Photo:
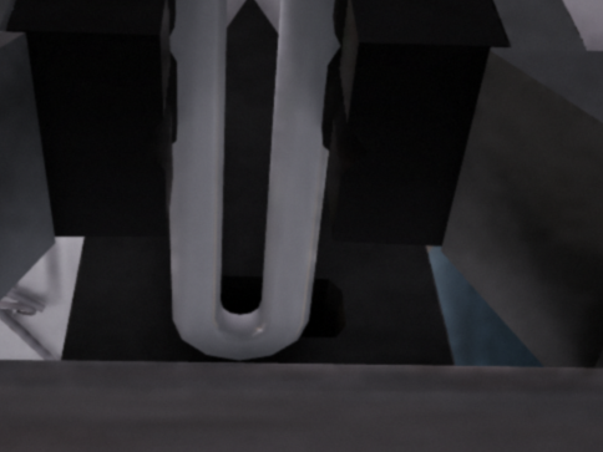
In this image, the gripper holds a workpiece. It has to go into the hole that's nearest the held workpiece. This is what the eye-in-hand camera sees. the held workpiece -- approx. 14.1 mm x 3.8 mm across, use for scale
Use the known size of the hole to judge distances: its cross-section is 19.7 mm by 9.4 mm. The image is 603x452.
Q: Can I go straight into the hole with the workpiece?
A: Not yet. Tilt the workpiece's tail end 4° away from the viewer, pivoting on its leading end. Move the workpiece 8 mm away from the viewer. Then guide it straight in.
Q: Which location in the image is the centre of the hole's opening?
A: [260, 305]
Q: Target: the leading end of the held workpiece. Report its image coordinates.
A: [239, 351]
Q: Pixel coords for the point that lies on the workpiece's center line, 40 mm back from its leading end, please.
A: [252, 46]
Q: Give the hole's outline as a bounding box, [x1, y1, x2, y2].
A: [174, 274, 345, 337]
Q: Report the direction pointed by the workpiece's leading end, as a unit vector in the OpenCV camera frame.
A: [-0.05, 0.76, 0.65]
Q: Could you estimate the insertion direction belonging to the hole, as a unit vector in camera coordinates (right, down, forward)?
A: [-0.08, 0.80, 0.60]
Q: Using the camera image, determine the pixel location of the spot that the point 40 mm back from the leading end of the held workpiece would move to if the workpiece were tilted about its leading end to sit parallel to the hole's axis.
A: [266, 29]
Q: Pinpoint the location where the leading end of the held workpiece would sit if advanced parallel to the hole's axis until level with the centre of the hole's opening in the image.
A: [238, 357]
